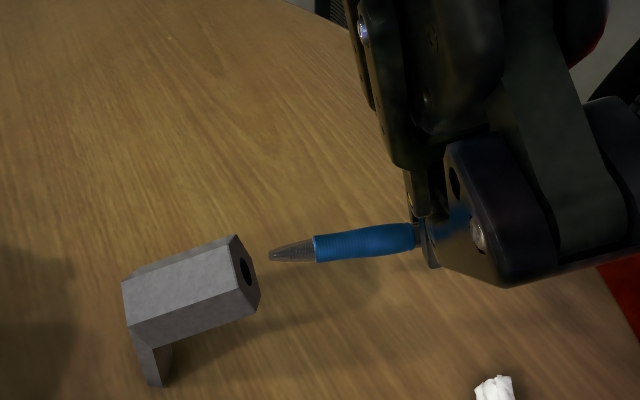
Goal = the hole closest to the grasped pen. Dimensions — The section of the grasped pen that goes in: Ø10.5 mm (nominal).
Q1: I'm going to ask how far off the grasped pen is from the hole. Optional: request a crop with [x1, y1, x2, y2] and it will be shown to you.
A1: [200, 150, 370, 320]
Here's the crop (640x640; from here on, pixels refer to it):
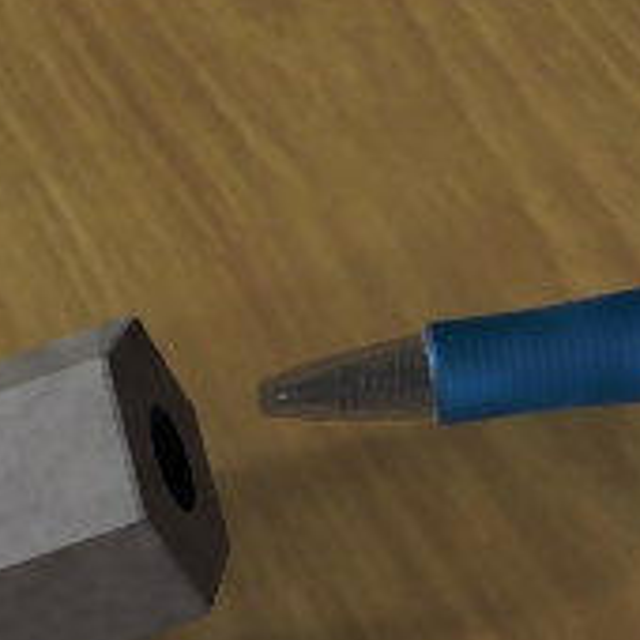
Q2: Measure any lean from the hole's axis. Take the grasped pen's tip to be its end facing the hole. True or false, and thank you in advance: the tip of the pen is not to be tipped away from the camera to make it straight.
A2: False
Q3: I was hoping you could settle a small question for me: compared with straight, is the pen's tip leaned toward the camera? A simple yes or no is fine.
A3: Yes
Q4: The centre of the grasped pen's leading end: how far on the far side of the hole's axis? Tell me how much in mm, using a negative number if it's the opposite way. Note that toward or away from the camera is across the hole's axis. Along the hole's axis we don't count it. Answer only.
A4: -4
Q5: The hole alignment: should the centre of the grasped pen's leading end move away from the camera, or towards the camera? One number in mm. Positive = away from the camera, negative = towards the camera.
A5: +4
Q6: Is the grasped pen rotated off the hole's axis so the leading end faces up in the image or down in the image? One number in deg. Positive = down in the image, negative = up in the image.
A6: -12
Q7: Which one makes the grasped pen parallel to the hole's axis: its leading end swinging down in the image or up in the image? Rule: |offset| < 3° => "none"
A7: down
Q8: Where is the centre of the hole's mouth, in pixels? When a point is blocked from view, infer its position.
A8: (172, 458)
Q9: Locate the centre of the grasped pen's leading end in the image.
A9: (257, 398)
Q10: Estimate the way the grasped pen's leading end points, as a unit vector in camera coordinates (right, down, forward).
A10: [-0.99, 0.12, -0.10]
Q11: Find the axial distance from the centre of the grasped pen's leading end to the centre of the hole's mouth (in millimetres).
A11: 11
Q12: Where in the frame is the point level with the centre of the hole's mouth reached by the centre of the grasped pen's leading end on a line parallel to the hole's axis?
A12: (153, 435)
